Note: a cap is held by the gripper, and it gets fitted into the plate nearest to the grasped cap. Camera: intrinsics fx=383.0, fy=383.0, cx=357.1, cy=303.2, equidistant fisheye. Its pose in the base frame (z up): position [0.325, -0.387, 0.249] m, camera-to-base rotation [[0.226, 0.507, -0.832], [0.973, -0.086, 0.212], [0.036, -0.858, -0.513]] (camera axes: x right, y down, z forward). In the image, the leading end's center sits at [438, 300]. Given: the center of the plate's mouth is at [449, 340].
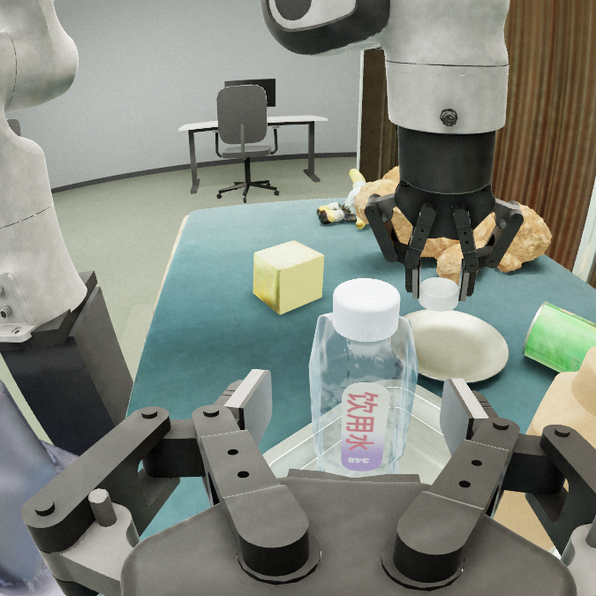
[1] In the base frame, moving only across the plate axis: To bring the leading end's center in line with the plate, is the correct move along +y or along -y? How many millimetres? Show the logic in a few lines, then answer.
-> Move right ≈ 19.7 mm, along [0.50, 0.87, 0.00]
Move farther from the camera ≈ 10.7 mm, along [-0.87, 0.50, 0.00]
y: 19.7 × 0.87 + 10.7 × 0.5 = 22.5 mm
Answer: 22.5 mm +y
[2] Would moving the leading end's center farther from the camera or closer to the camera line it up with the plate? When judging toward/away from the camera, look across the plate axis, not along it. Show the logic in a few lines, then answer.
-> Leading end at [438, 300], plate at [449, 340]
Gap along the axis ≈ 52.3 mm
Pushed straight in, it lands at [431, 343]
Its miss has a component of 5.7 px closer to the camera
Scale that way ≈ 0.53 px/mm
Offset = 5.7 / 0.53 = 10.8 mm
Answer: Farther
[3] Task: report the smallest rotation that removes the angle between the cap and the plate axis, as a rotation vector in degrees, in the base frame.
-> [-4, -1, 0]
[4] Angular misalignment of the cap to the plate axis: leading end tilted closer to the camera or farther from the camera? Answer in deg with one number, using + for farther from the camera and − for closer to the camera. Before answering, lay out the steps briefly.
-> If it were straight, the cap would be seen about 61° from end-on
It's seen about 58° from end-on
Its top leans 61 - 58 = 3° closer to the camera, so its leading end points farther from the camera
Answer: +3
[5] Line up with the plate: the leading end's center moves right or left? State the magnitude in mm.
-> 19.7 mm right
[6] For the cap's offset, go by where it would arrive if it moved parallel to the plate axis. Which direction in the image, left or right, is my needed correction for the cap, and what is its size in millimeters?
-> Right, 19.7 mm
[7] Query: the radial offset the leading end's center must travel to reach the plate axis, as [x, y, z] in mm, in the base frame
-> [0.5, 22.4, 0.0]
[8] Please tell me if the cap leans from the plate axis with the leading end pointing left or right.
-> Right
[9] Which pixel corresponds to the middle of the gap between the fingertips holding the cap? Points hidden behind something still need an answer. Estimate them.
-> [439, 290]
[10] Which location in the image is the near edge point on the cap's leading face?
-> [436, 311]
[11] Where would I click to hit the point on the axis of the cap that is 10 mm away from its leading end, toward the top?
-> [439, 292]
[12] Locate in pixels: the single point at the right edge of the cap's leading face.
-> [458, 303]
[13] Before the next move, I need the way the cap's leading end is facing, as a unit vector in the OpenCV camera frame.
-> [0.03, 0.84, 0.54]
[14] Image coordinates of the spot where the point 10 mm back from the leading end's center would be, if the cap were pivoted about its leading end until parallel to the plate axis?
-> [439, 292]
